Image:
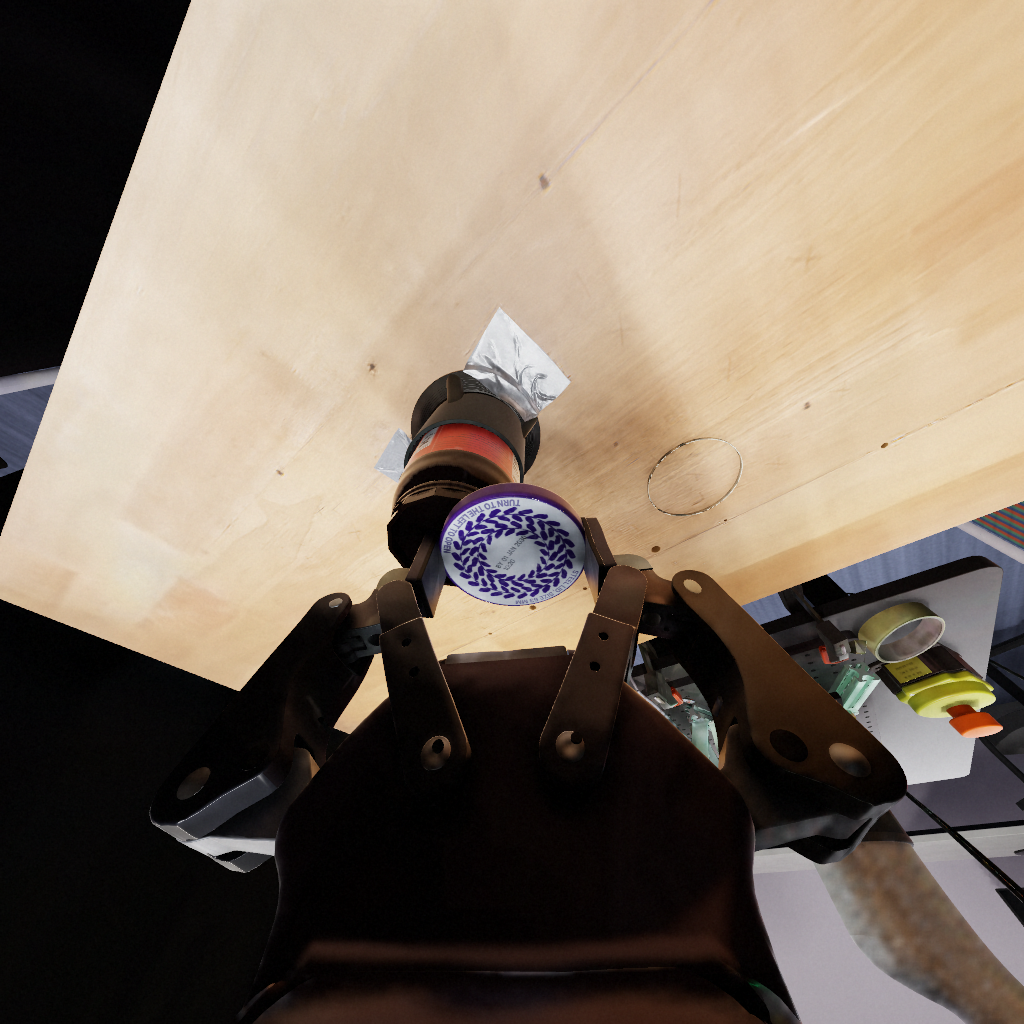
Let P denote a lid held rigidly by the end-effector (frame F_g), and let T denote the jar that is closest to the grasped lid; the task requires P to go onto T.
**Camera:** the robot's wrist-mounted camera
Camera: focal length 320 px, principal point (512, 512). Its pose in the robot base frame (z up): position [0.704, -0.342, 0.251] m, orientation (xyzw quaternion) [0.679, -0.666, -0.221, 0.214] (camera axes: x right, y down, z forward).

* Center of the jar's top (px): (447, 546)
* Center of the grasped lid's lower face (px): (513, 543)
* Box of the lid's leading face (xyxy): [442, 481, 584, 591]
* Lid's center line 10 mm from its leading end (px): (513, 558)
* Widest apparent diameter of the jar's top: 121 px
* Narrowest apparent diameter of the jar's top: 88 px
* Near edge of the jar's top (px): (450, 496)
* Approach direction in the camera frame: [0.01, -0.59, 0.81]
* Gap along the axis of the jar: 4.9 mm
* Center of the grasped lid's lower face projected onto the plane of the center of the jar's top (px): (513, 536)
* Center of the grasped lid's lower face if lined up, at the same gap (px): (445, 553)

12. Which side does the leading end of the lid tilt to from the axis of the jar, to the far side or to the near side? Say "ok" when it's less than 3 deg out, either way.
ok

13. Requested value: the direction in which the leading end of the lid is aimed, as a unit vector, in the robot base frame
[-0.02, 0.01, -1.00]

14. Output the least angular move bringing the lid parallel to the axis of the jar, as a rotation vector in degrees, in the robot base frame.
[0, -1, 0]

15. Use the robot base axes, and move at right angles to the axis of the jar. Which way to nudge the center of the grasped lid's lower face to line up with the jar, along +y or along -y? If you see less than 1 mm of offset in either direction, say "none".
+y

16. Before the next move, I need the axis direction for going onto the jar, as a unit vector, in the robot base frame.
[0.00, 0.00, -1.00]

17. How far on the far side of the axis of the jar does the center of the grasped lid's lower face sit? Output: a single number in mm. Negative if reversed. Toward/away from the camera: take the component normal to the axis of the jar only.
-11.8

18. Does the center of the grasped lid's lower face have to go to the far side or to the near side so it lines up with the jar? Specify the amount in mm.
Far side, 11.8 mm
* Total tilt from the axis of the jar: 1 deg
